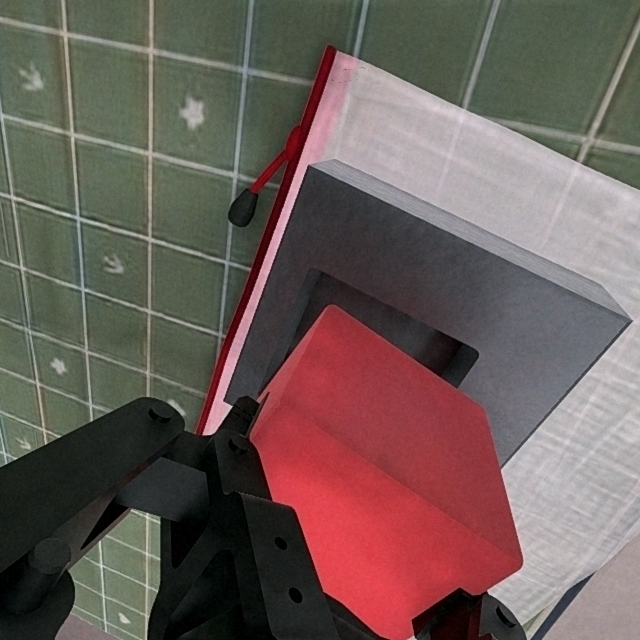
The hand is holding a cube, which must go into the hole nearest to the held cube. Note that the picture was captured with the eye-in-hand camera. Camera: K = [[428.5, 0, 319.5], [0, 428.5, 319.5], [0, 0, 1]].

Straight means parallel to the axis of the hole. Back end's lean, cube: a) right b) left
a
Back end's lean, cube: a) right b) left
a
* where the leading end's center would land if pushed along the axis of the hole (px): (366, 387)
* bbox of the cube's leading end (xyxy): [244, 299, 486, 505]
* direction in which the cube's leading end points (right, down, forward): [0.20, -0.40, 0.90]
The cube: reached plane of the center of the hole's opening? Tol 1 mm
no
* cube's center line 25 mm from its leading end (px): (347, 454)
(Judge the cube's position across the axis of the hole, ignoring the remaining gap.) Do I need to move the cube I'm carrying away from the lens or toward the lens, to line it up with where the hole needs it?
I need to move it toward the lens.
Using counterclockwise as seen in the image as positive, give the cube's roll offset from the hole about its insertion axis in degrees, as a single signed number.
-10.5
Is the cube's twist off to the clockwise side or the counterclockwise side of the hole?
clockwise
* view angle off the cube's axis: 36.5°
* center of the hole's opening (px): (356, 376)
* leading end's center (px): (356, 413)
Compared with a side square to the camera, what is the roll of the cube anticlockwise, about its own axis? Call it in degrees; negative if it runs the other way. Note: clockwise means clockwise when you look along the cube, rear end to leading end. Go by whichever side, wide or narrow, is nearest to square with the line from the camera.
-25.2
